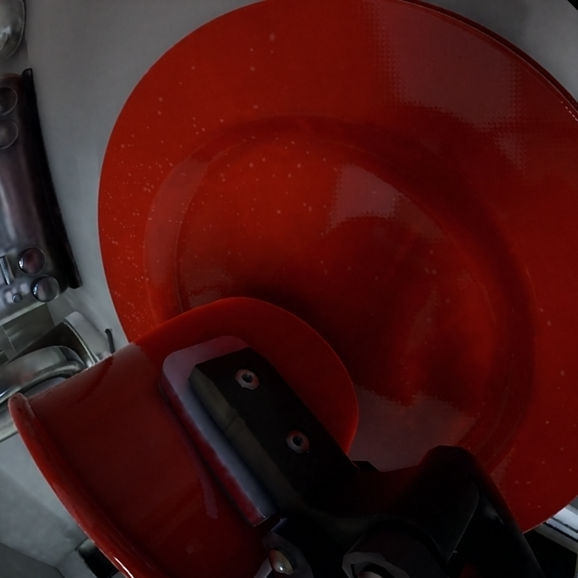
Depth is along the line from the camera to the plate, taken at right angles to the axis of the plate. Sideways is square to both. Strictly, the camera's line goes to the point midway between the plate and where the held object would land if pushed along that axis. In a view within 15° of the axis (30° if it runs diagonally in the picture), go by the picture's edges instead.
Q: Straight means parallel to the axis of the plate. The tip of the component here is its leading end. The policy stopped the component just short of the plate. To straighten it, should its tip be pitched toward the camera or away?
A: Its tip should be pitched toward the camera.
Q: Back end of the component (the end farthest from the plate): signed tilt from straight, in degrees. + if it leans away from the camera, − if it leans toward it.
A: -5°
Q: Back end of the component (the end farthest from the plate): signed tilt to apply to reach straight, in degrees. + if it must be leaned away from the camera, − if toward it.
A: 5°
